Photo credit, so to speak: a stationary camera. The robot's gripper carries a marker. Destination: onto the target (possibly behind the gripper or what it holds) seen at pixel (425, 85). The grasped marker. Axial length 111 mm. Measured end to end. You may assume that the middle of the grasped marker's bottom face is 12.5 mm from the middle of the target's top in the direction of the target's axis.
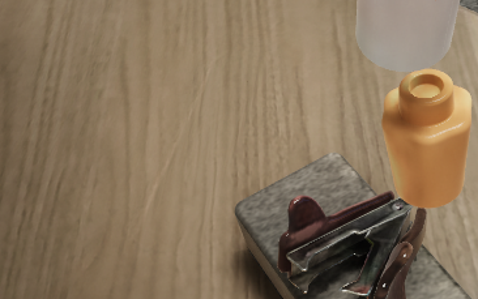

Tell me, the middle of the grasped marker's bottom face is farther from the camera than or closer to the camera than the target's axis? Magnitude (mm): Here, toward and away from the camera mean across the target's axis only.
closer, 0.3 mm
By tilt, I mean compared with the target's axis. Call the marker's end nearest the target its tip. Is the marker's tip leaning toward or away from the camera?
It's leaning away from the camera.
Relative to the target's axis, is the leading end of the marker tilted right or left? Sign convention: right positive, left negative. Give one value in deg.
-7.7
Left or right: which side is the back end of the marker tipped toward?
Right
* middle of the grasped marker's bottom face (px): [403, 35]
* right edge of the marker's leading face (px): [451, 36]
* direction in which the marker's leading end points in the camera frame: [-0.01, 0.44, 0.90]
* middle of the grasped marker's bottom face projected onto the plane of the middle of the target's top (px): [406, 87]
